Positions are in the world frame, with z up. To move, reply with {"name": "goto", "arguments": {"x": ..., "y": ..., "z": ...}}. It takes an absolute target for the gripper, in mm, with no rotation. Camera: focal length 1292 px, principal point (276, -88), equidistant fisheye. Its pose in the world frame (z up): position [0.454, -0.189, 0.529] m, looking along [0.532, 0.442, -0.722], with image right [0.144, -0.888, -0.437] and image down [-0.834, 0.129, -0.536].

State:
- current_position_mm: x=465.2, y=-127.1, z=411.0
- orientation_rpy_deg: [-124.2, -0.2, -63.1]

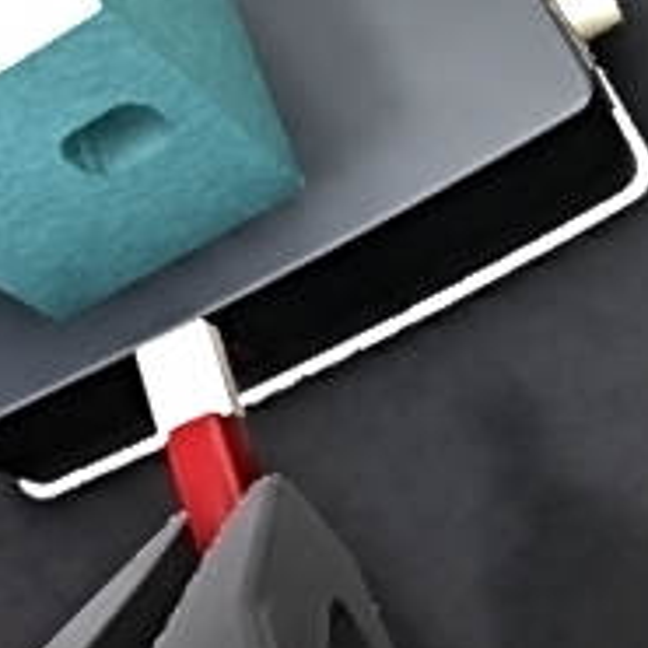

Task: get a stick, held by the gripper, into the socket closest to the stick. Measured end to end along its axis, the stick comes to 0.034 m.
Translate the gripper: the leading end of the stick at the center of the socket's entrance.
{"name": "goto", "arguments": {"x": 486.5, "y": -117.1, "z": 414.6}}
